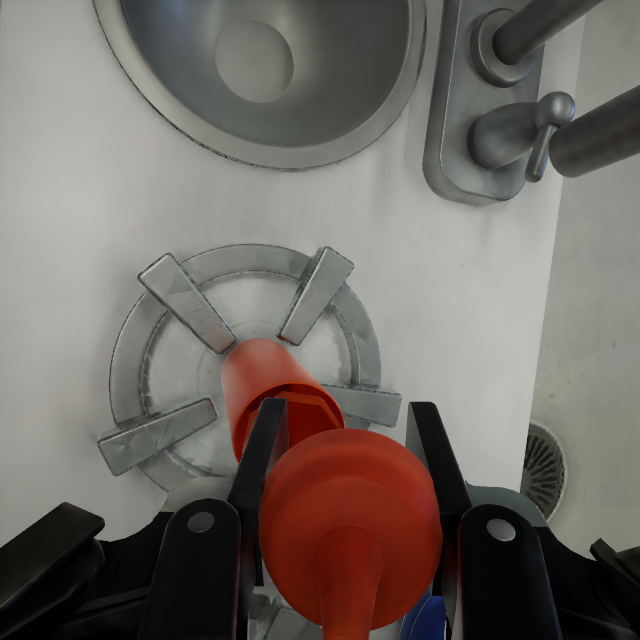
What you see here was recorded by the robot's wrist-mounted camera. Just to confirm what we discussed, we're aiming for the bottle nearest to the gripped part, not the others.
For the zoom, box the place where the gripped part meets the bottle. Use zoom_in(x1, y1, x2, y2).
zoom_in(190, 260, 570, 640)
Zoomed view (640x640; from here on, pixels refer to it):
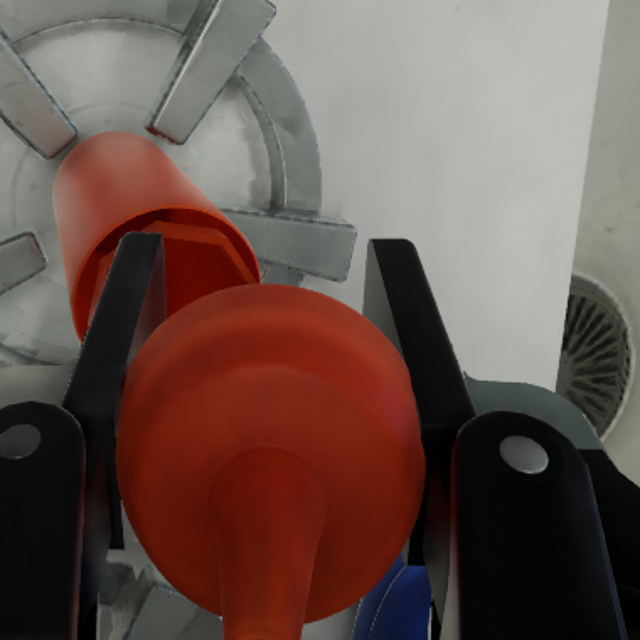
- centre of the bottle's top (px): [179, 312]
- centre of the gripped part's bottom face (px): [268, 430]
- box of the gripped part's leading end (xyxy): [117, 282, 422, 576]
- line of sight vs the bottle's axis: 24°
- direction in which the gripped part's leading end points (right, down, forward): [0.05, -0.06, 1.00]
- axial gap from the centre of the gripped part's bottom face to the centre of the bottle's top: 40.4 mm
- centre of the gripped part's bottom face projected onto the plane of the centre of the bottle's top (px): [182, 313]
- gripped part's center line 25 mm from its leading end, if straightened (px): [375, 577]
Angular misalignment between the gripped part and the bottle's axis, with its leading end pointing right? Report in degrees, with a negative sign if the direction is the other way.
20
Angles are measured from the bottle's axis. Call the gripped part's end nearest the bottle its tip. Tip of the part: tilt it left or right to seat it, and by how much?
Left by 20°
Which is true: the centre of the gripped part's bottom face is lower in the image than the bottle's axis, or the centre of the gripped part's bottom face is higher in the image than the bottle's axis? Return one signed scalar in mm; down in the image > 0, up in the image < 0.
0.2
